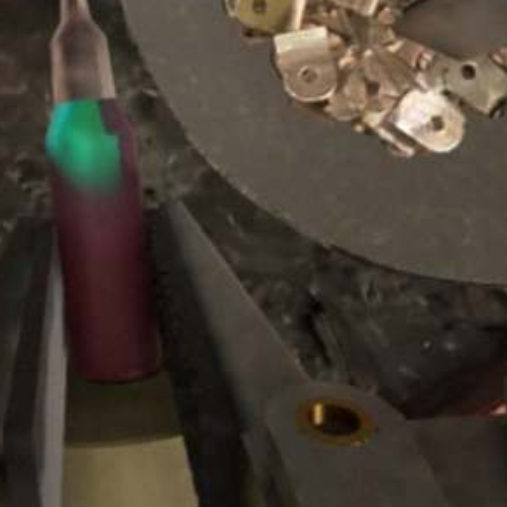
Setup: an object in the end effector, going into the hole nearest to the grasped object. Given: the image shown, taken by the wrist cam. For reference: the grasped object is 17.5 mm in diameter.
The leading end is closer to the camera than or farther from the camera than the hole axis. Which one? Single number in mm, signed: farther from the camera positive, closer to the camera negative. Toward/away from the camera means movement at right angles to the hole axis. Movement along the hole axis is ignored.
-8.7

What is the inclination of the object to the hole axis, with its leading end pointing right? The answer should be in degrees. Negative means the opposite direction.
-3

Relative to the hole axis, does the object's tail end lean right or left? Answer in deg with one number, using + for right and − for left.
3

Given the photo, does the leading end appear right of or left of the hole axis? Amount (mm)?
1.9 mm left

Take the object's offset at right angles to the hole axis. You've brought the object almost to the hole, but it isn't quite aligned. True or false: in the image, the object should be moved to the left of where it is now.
False

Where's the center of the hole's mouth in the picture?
[126, 364]

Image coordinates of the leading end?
[116, 365]

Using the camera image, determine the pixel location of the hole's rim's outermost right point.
[173, 357]

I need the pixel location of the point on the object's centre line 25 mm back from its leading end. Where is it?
[101, 235]

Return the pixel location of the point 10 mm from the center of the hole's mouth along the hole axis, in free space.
[117, 316]

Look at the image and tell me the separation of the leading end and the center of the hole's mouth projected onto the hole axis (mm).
3.2

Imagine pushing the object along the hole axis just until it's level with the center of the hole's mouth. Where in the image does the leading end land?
[119, 382]

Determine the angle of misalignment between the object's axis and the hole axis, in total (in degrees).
3
